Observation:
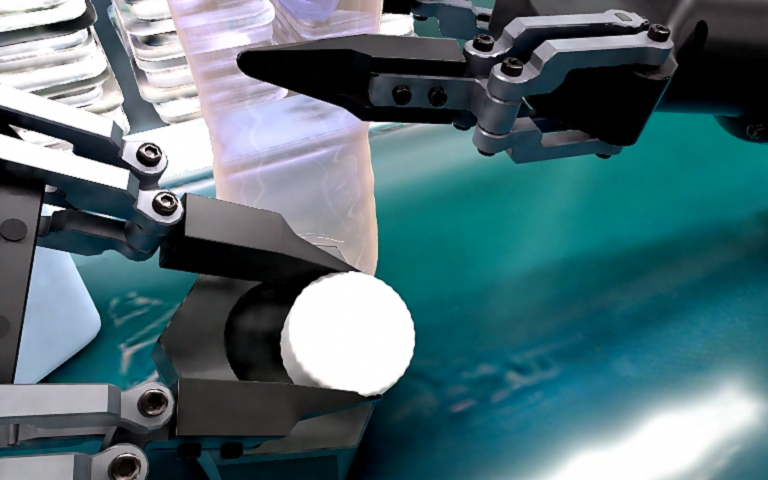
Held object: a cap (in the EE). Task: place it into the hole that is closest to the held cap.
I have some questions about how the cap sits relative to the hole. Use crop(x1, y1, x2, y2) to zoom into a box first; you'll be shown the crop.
crop(180, 140, 520, 480)
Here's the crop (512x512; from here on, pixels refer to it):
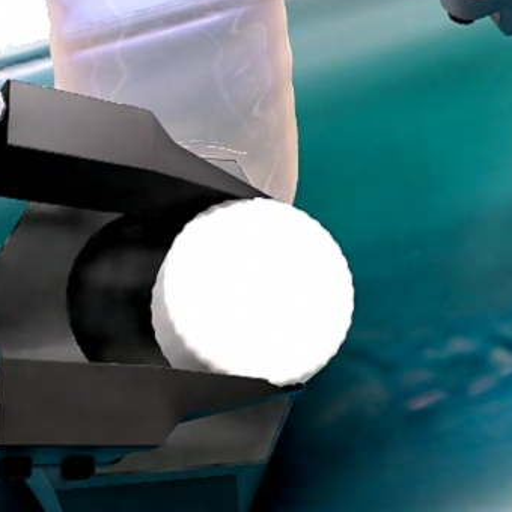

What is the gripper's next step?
Swing the cap's rear end 8.4° right, pivoting on its leading end. Move the cap 13.9 mm left and 2.5 mm up in the image. Then guide it straight in.

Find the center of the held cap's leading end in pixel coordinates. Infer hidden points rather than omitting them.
(243, 310)

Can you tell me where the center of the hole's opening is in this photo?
(164, 300)

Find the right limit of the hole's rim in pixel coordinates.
(254, 313)

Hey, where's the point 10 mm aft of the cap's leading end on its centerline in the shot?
(255, 294)

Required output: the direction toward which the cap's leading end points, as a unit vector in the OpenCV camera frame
[-0.29, 0.44, 0.85]

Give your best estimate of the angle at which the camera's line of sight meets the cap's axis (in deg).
21.6

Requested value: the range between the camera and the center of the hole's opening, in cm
19.0 cm

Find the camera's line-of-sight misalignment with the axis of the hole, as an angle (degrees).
23.8

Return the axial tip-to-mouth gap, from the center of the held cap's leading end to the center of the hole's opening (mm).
8.4

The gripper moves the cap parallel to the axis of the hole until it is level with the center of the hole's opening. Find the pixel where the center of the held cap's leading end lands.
(228, 321)

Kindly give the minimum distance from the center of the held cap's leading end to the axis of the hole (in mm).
14.2

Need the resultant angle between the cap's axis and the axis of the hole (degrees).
8.4
